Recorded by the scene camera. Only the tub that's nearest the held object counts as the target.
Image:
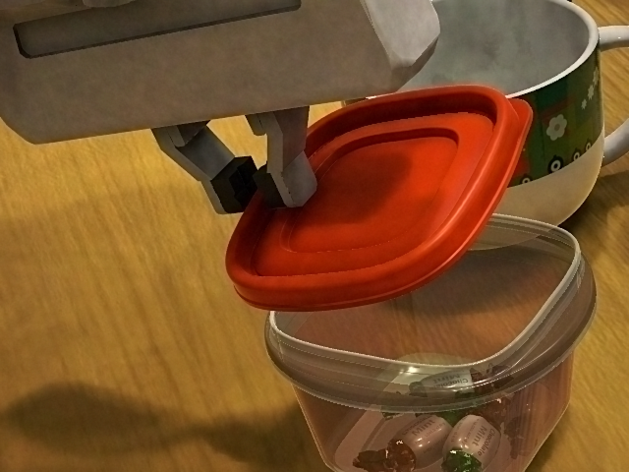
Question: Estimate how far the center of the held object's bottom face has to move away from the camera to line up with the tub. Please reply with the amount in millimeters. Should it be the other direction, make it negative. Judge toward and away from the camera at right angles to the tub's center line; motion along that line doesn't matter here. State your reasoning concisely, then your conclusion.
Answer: Leading end at [384, 201], tub at [425, 280]
Gap along the axis ≈ 24.8 mm
Pushed straight on, it lands at [393, 255]
Its miss has a component of 29.3 px away from the camera
Scale that way ≈ 1.36 px/mm
Offset = 29.3 / 1.36 = 21.5 mm
Answer: -21.5
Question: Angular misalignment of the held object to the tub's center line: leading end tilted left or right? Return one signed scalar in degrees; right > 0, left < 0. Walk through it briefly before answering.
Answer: Leading end at [384, 201]
10 mm back along its center line: [372, 182]
If it were straight, that would be at [380, 179]
The difference has a component of 8.5 px left
At about 2.62 px/mm, that's 8.5 / 2.62 = 3.2 mm
Its back end leans asin(3.2 / 10) = 19° that way, so its leading end points right
Answer: 19
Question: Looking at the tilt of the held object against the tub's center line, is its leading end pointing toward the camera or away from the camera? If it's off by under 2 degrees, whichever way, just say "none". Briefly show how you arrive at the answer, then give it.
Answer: Leading end at [384, 201]
10 mm back along its center line: [372, 182]
If it were straight, that would be at [380, 179]
The difference has a component of 0.7 px toward the camera
At about 1.28 px/mm, that's 0.7 / 1.28 = 0.5 mm
Its back end leans asin(0.5 / 10) = 3° that way, so its leading end points away from the camera
Answer: Away
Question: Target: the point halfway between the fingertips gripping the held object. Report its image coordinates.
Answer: [270, 205]
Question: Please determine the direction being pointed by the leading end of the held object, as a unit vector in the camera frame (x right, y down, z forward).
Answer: [0.47, 0.72, 0.51]
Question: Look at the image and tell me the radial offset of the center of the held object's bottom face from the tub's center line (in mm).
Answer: 24.1
